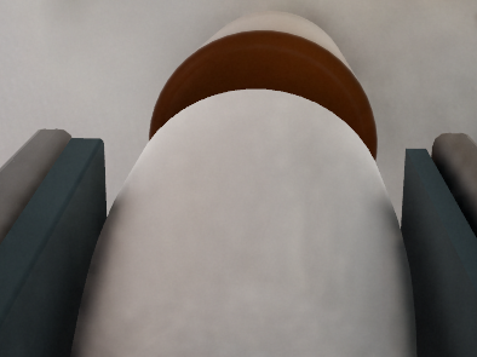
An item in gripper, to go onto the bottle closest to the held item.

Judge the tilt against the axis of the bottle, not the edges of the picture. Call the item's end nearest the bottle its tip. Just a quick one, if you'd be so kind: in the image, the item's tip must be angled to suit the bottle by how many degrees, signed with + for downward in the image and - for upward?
+6°
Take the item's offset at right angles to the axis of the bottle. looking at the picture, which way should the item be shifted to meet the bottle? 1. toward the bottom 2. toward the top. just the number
2
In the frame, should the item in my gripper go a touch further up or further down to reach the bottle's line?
up
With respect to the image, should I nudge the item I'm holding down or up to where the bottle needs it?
up
